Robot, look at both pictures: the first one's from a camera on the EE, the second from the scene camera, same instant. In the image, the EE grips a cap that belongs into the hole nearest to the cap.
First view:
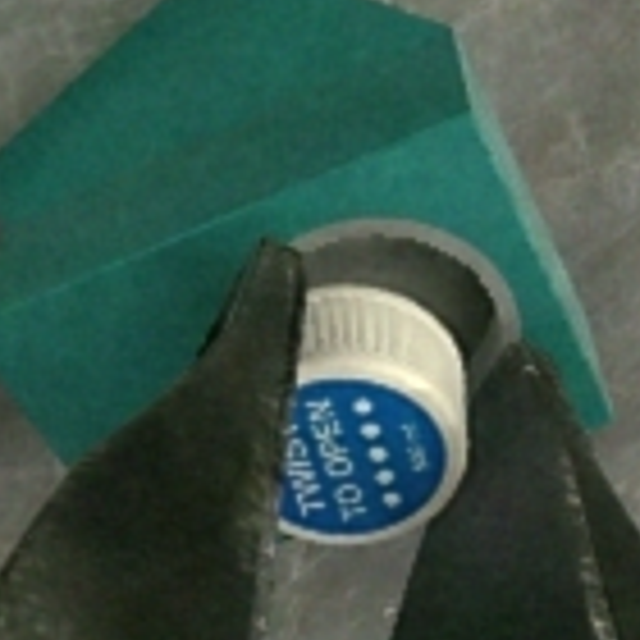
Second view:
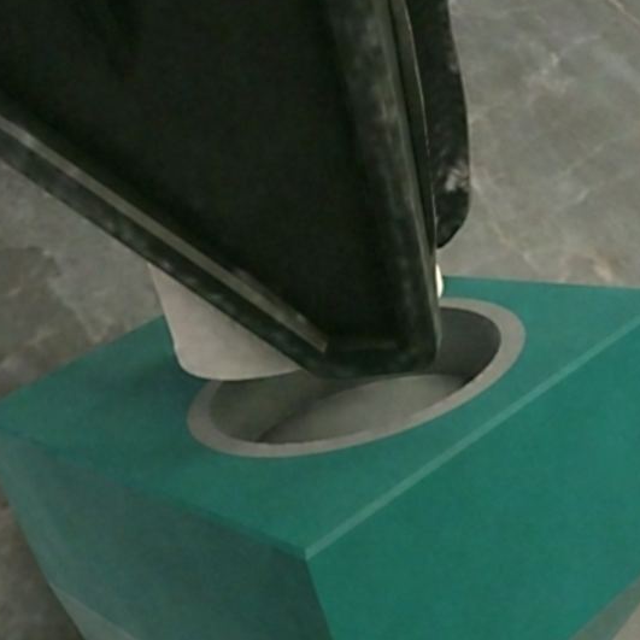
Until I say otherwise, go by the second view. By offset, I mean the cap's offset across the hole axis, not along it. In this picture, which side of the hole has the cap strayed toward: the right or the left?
It has strayed toward the left.

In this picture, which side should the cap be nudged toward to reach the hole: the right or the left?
It should be nudged toward the right.

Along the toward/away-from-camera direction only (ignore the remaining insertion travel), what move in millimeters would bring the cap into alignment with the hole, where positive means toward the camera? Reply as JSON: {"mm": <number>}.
{"mm": 3.6}

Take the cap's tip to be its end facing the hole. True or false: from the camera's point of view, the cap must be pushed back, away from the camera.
False

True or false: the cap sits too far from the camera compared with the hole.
True
